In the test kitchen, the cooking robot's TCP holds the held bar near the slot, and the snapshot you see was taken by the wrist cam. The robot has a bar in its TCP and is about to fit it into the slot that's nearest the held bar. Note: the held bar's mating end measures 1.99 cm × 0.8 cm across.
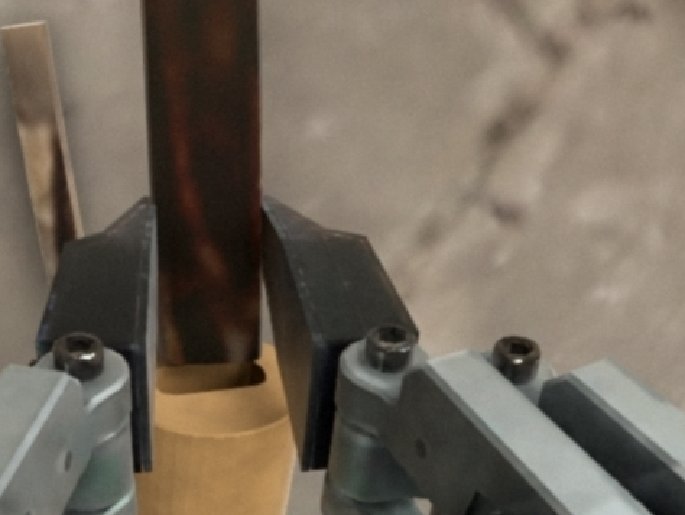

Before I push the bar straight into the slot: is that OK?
No. Swing the bar's tail end 5° right, pivoting on its leading end. Roll it 15° counterclockwise, as seen from its tail end. Shift the bar 4.8 mm closer to the camera. Then guide it straight in.
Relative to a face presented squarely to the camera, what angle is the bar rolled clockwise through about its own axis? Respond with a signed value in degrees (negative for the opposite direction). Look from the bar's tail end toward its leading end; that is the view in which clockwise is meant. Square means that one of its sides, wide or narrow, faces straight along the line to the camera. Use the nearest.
-2
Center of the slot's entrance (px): x=209, y=376
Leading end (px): x=210, y=353
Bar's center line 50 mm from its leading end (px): x=204, y=98
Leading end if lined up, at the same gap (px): x=210, y=366
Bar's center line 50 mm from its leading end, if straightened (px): x=228, y=97
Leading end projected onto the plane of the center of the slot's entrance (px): x=209, y=363
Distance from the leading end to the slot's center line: 4.8 mm
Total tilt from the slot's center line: 5°
